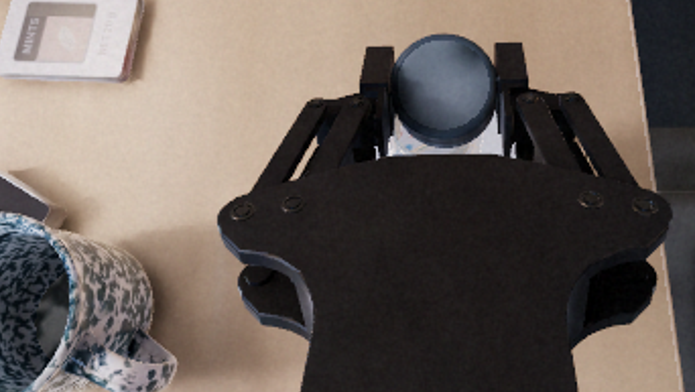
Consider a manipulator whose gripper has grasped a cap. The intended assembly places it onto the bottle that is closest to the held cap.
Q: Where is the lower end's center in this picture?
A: x=445, y=97

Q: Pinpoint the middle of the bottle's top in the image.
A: x=430, y=121

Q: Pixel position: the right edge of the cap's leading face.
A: x=496, y=90

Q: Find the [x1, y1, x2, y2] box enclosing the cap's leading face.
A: [394, 49, 496, 148]

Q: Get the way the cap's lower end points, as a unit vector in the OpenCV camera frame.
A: [0.07, 0.21, 0.98]

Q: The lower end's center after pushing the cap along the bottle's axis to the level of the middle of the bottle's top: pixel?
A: x=446, y=104

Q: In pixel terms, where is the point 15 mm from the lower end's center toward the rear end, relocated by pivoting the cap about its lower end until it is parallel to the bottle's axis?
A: x=443, y=80

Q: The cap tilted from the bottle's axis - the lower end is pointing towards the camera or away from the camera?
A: away

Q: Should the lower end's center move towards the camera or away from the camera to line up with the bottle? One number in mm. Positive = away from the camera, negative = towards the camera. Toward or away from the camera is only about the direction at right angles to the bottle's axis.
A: -4.7

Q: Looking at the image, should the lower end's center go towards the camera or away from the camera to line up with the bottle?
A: towards
